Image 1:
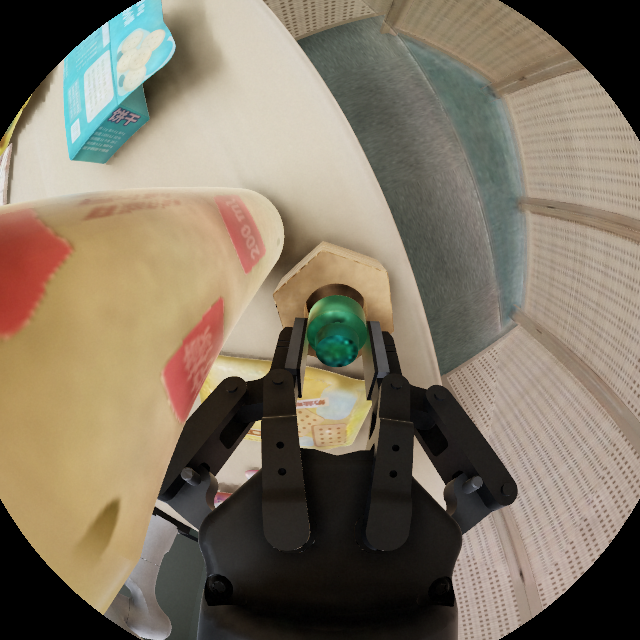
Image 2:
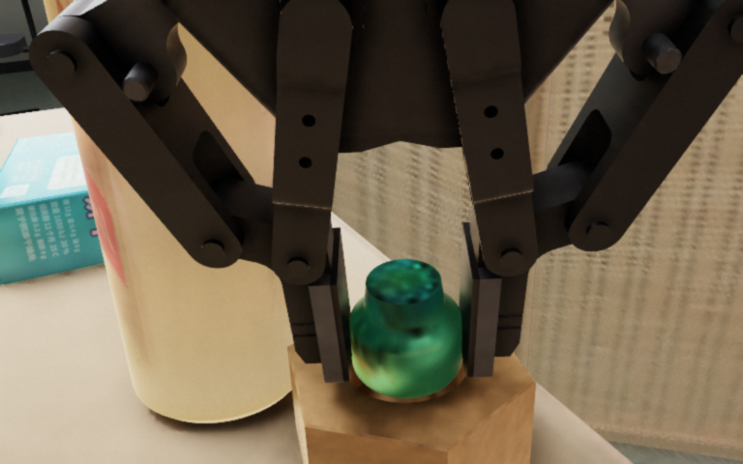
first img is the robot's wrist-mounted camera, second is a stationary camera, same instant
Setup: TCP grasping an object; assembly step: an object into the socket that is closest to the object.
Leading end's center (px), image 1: (336, 318)
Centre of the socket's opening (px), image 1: (335, 314)
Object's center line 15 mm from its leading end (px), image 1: (336, 335)
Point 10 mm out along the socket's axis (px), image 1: (336, 322)
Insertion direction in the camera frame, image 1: [0.03, -0.44, 0.90]
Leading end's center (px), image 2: (407, 358)
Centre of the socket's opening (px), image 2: (405, 362)
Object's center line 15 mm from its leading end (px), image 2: (405, 318)
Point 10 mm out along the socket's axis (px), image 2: (404, 333)
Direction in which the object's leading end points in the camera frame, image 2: [0.07, 0.84, 0.54]
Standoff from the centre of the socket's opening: 2.4 mm
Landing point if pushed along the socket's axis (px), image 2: (407, 365)
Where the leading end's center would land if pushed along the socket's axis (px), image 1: (336, 317)
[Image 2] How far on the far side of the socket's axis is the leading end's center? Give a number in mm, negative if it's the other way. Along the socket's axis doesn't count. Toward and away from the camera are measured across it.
-1.8
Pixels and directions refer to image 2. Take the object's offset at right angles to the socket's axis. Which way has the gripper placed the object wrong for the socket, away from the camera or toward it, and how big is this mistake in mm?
Toward the camera, 1.8 mm.
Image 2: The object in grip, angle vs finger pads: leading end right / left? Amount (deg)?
1° right
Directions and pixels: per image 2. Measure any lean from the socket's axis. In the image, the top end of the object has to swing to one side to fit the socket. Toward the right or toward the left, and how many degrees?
Toward the right, 2°
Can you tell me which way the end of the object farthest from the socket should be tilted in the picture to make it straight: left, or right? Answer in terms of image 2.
Right
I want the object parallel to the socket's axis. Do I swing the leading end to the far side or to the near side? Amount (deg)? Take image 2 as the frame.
8° to the near side
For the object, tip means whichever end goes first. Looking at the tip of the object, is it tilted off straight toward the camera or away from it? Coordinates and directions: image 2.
Away
